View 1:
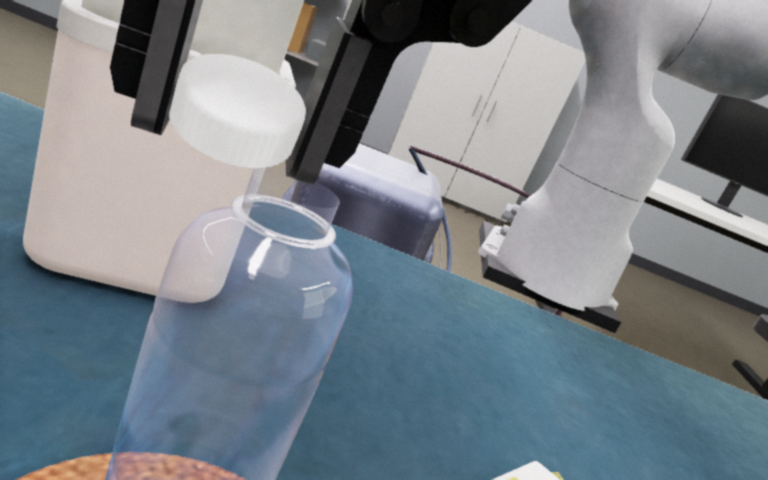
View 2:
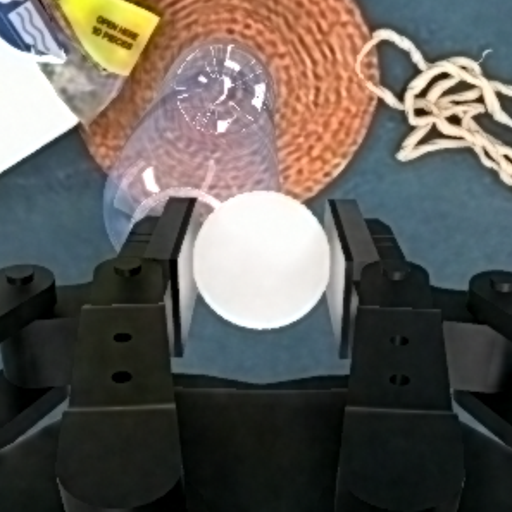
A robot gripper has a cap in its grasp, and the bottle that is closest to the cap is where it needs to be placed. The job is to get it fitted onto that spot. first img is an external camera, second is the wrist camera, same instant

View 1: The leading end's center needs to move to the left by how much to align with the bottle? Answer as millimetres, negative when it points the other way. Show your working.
Leading end at (233, 125), bottle at (285, 217)
Gap along the axis ≈ 22.5 mm
Pushed straight on, it lands at (208, 206)
Its miss has a component of 76.3 px to the left
Scale that way ≈ 3.76 px/mm
Offset = 76.3 / 3.76 = 20.3 mm
So: -20.3

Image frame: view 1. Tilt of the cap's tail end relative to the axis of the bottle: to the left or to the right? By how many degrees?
2° right

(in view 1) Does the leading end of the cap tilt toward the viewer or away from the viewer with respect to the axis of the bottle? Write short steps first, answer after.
If it were straight, the cap would be seen about 76° from end-on
It's seen about 56° from end-on
Its tail end leans 76 - 56 = 20° toward the viewer, so its leading end points away from the viewer
So: Away

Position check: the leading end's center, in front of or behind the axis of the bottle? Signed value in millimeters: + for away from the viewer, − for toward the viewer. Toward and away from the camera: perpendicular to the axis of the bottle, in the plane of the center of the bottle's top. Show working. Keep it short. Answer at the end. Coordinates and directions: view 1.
View 1: leading end at (233, 125), bottle at (285, 217)
View 2: leading end at (261, 256), bottle at (183, 239)
Let g be the gap along the axis, d the offset away from view 1's camera, and s the offset to the right in view 1
s ≈ -20.3 mm
In view 1 it looks 17.3 mm out along the axis: 0.94 g + 0.34 d + 0.02 s = 17.3
In view 2 it looks 0.0 mm out along the axis: 0.48 g + 0.87 d + 0.12 s = 0.0
Solving: g = 22.3 mm, d = -9.5 mm
So: -9.5

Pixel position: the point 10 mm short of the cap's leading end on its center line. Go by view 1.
(244, 93)

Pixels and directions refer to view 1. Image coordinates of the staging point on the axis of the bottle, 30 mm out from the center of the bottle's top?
(321, 119)

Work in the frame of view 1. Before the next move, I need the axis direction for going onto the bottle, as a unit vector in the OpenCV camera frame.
[-0.37, 0.87, 0.32]

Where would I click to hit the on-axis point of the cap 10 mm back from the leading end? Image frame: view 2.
(261, 263)

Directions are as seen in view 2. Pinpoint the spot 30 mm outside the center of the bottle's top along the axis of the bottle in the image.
(170, 298)

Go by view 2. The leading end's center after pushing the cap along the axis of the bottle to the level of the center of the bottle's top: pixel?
(261, 214)
